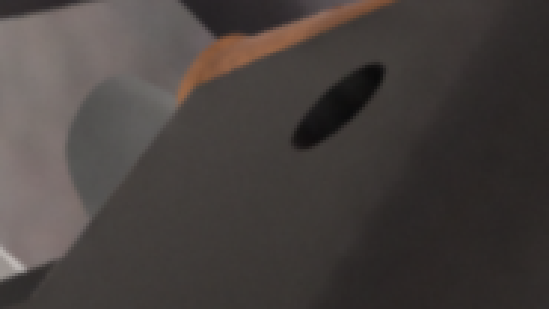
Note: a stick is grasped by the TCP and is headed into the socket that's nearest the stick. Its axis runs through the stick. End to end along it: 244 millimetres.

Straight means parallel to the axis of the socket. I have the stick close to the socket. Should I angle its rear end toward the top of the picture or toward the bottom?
Top

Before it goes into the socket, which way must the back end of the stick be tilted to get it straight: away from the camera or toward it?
The back end must be tilted 7° away from the camera.

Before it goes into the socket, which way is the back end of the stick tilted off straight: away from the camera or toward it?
The back end is tilted 7° toward the camera.

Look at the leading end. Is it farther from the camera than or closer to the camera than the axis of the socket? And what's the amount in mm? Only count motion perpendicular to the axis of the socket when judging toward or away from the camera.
0 mm

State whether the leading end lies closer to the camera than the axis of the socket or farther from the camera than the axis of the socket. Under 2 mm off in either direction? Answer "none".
none

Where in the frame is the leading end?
(247, 125)

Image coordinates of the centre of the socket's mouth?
(143, 163)

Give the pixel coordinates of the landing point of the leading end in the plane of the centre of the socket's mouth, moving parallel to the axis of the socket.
(146, 165)

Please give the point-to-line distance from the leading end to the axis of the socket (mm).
0
